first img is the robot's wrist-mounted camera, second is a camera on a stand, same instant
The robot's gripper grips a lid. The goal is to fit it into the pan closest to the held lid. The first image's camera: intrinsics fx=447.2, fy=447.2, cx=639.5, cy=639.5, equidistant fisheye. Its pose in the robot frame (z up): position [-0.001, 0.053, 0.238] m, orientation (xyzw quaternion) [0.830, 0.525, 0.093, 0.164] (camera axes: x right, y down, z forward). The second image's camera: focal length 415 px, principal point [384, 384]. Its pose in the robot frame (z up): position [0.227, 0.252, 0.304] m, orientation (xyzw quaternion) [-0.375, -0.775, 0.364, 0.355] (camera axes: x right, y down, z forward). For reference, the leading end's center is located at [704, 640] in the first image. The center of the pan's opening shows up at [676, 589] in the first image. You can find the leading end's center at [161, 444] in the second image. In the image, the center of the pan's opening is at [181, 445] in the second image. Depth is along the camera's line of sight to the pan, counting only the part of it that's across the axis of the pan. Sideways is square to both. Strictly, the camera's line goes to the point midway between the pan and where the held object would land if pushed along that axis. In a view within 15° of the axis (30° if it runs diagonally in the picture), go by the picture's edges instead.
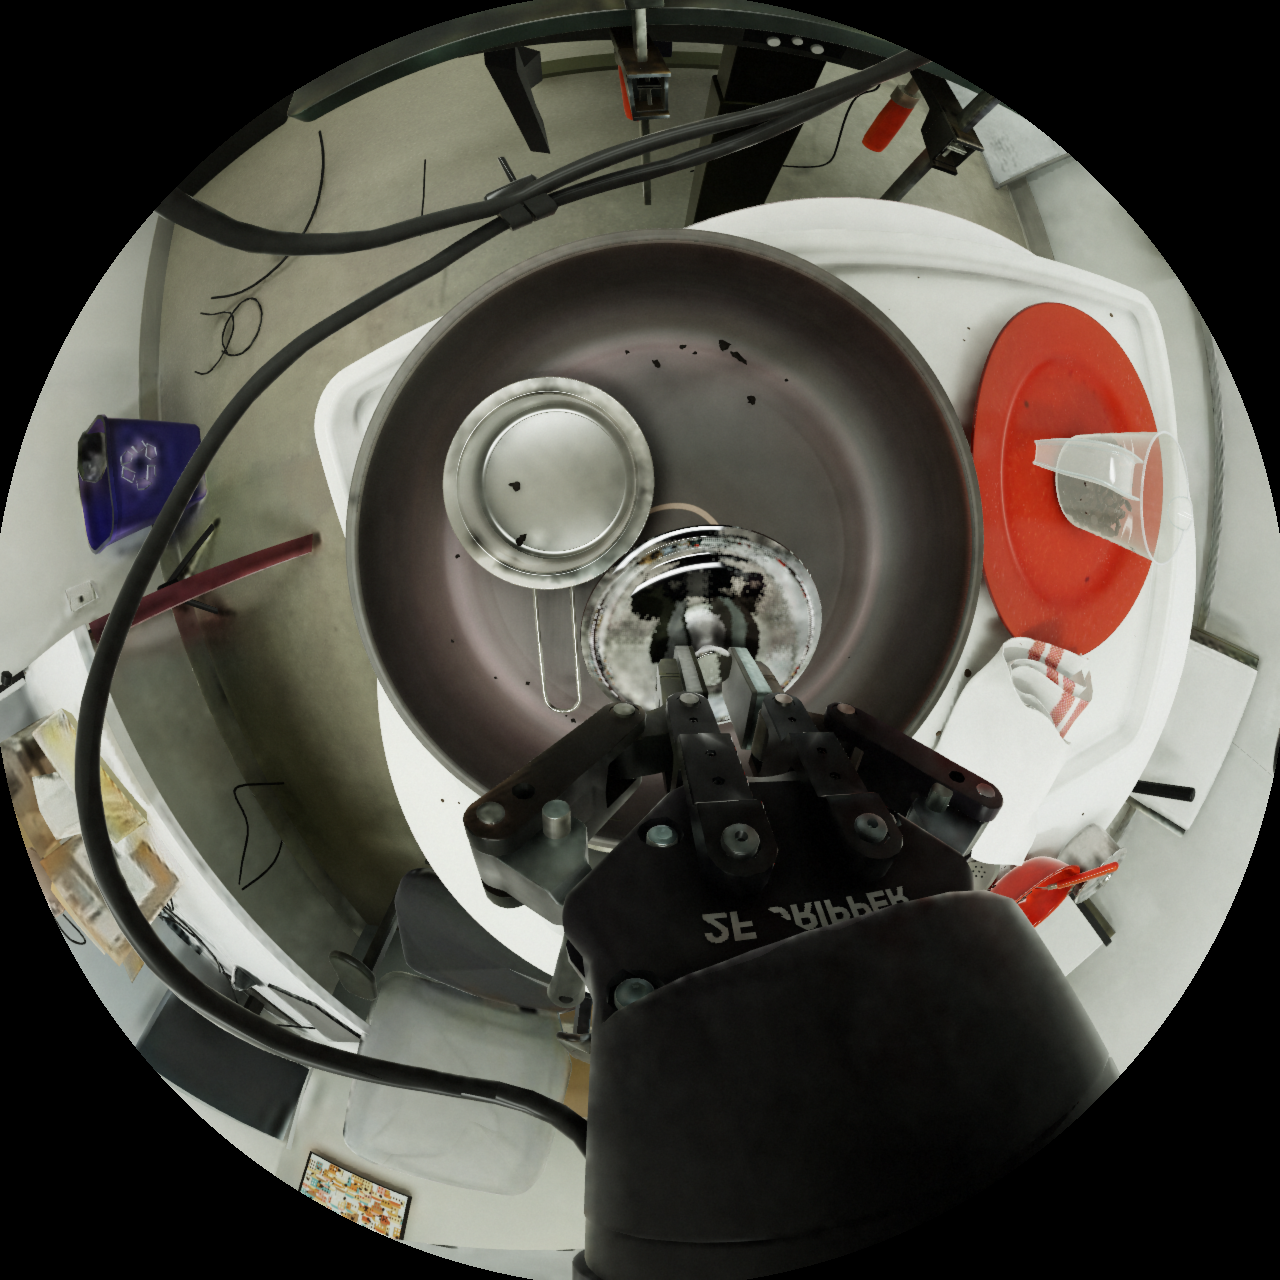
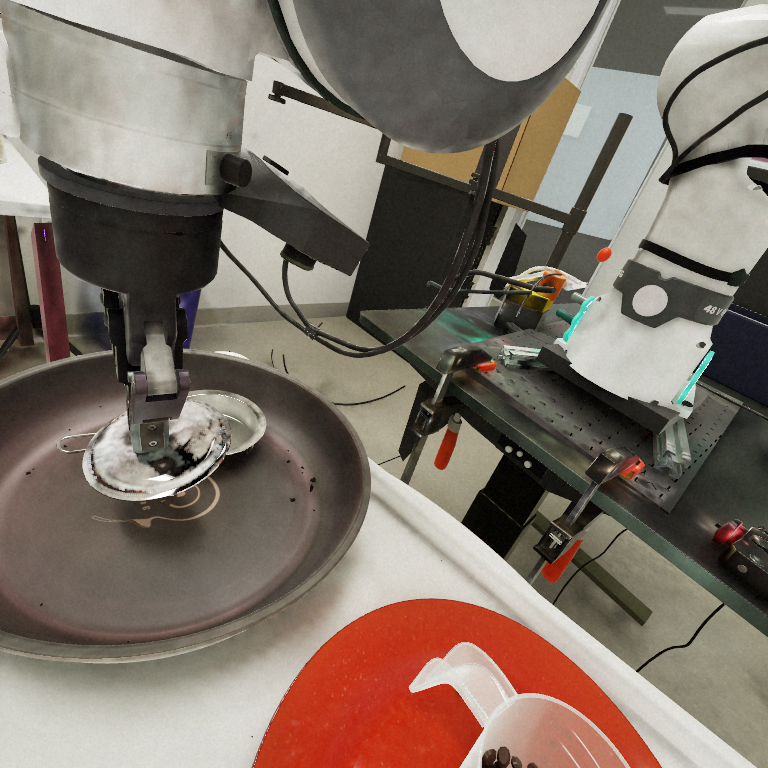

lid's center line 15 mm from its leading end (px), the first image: [710, 664]
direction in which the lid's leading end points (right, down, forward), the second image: [-0.10, 0.76, 0.64]
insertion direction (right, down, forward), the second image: [-0.28, 0.83, 0.48]
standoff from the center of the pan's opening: 13.7 mm
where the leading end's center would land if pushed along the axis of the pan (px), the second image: [161, 458]
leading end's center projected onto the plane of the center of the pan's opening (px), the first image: [700, 628]
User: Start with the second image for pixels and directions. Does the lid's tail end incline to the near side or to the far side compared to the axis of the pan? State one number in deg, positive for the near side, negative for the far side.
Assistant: 6
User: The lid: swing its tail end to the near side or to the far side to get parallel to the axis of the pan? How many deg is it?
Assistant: far side, 6°
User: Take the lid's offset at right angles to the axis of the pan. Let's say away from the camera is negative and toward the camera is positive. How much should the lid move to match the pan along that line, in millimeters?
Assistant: -14.4 mm
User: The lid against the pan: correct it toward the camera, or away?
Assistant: away
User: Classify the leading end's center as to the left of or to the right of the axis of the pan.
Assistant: left
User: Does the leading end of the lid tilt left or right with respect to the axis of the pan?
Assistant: right
